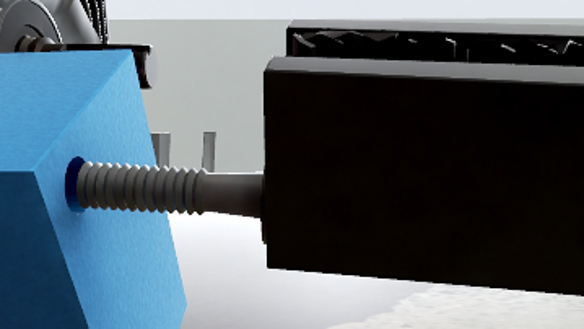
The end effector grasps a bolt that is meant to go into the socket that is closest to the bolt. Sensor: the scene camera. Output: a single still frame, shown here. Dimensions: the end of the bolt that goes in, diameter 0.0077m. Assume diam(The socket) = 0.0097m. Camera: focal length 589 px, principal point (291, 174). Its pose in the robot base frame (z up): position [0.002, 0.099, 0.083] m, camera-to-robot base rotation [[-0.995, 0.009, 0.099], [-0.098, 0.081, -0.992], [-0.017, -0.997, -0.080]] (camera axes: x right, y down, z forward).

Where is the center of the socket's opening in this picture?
(78, 185)

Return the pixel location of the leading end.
(87, 185)

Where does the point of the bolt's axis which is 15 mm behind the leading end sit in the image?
(176, 190)

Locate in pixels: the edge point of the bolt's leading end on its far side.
(97, 185)

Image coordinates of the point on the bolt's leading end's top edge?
(88, 161)

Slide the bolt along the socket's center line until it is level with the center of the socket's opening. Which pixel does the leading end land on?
(76, 185)

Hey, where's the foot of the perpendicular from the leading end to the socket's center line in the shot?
(88, 185)

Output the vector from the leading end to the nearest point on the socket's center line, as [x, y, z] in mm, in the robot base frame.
[0.0, -0.6, -0.1]

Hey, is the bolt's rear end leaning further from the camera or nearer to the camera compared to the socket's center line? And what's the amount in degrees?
0.4° further

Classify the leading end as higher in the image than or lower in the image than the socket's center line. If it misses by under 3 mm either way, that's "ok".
ok

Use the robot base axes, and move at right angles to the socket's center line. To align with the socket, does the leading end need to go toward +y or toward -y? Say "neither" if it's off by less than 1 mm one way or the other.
neither

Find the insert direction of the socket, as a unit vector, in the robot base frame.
[1.00, 0.00, 0.00]

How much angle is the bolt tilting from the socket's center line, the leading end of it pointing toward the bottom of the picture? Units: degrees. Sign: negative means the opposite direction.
-3.7
